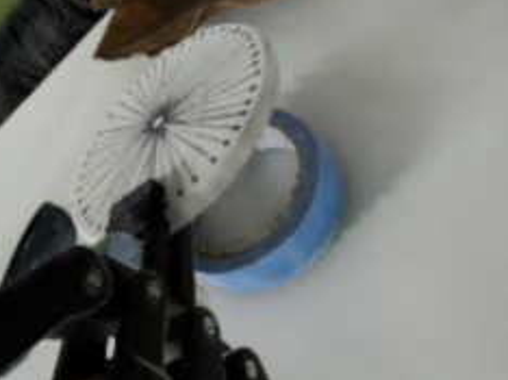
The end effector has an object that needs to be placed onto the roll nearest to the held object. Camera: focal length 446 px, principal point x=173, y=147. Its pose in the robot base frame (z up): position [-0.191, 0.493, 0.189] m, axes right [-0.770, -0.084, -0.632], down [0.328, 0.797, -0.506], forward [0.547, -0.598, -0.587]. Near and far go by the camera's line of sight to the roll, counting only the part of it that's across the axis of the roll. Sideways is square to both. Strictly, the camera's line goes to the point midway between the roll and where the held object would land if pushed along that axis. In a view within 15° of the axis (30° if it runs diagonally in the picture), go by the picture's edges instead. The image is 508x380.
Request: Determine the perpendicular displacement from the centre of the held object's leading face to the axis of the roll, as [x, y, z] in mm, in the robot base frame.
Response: [11.2, -13.1, 0.0]
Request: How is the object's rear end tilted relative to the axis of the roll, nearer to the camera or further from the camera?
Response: further
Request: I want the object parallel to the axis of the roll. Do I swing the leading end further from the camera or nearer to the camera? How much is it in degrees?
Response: 7° further
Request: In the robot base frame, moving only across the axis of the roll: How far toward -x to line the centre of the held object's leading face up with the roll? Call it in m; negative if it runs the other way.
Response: -0.0112
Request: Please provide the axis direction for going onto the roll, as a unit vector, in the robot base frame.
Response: [0.00, 0.00, -1.00]
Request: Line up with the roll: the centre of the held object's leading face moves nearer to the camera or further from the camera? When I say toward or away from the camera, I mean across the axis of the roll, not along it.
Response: further
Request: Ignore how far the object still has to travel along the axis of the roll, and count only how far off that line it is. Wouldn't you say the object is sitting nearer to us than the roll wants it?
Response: Yes
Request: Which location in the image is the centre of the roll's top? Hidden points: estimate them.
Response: x=231, y=183
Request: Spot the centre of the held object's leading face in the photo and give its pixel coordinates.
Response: x=170, y=134
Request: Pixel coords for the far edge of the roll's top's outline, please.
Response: x=187, y=147
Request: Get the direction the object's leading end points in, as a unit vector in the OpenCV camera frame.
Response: [0.67, 0.56, 0.49]
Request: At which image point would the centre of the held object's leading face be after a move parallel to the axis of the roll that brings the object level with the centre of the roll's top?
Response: x=250, y=200
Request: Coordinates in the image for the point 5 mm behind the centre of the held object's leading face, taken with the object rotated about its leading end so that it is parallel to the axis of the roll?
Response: x=162, y=127
